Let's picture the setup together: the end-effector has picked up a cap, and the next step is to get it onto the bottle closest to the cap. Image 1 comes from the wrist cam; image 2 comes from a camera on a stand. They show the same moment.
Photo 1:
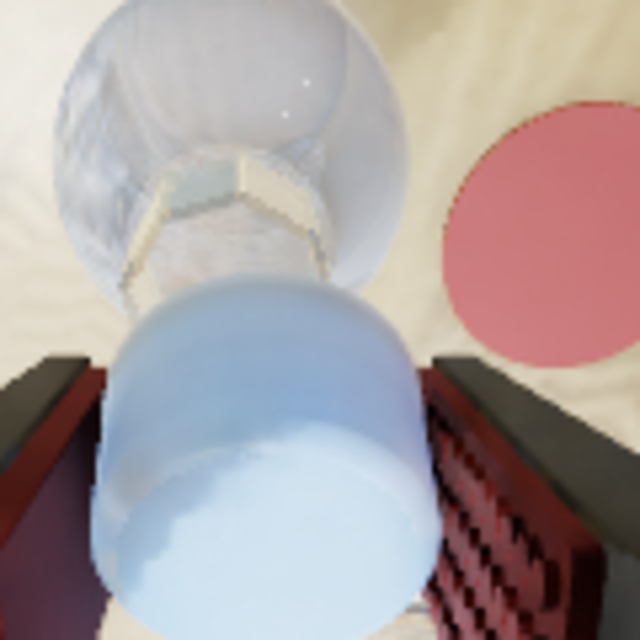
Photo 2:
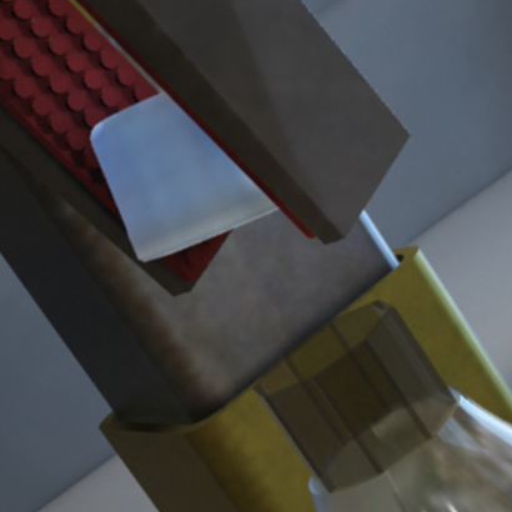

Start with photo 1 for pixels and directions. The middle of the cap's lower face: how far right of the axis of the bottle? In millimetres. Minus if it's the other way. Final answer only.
3.7
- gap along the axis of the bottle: 23.1 mm
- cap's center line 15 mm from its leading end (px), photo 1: (265, 504)
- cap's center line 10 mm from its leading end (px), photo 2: (210, 166)
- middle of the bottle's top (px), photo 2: (322, 347)

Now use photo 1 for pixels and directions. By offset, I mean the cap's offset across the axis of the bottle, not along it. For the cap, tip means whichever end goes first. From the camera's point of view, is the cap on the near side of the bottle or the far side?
The far side.
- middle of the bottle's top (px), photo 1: (228, 302)
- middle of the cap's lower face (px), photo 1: (262, 400)
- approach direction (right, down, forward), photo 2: [0.53, 0.81, 0.25]
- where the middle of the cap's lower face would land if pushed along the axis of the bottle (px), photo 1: (259, 317)
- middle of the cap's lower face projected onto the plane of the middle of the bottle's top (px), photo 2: (315, 345)
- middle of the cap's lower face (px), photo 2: (235, 225)

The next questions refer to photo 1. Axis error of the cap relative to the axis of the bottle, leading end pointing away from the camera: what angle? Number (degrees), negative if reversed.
-13

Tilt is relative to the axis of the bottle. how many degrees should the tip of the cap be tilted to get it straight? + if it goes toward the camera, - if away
-13°
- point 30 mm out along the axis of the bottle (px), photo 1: (225, 414)
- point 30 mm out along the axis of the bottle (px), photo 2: (216, 189)

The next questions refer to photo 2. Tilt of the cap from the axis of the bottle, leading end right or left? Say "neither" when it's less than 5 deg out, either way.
left

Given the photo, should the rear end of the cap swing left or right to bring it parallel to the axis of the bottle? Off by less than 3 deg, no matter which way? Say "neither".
left

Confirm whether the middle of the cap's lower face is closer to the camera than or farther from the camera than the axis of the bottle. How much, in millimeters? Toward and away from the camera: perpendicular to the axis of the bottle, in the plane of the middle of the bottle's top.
4.2 mm farther

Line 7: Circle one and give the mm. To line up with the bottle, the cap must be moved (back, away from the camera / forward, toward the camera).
Forward, toward the camera, 4.2 mm
